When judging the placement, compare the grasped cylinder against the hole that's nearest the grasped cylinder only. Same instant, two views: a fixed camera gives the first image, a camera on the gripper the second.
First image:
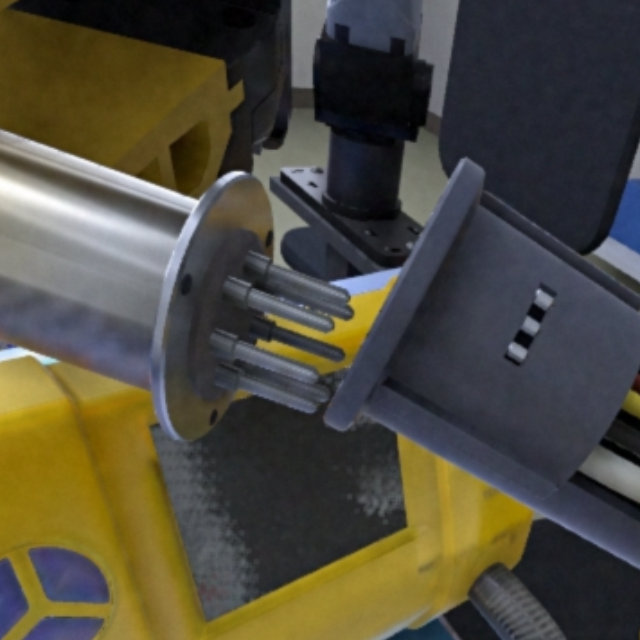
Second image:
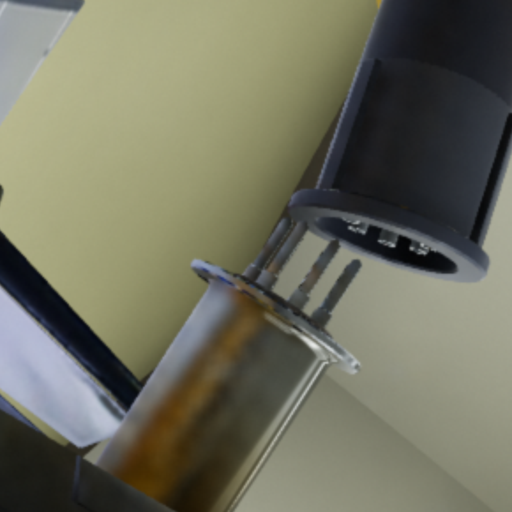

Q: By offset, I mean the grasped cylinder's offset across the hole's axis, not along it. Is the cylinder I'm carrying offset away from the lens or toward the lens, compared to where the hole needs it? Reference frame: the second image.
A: It's offset away from the lens.
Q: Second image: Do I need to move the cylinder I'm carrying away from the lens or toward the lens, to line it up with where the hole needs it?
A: I need to move it toward the lens.
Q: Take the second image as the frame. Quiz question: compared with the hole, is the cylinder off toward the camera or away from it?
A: Away from it
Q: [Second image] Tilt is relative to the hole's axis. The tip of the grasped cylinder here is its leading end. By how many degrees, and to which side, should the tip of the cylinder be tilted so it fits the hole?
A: 14° to the left
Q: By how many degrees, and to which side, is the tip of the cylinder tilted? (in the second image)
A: 14° to the right
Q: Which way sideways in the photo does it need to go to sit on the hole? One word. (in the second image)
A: right
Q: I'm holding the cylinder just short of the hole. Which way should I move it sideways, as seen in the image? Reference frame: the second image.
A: Right.
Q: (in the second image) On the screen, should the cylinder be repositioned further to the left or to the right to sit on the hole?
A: It should be repositioned further to the right.
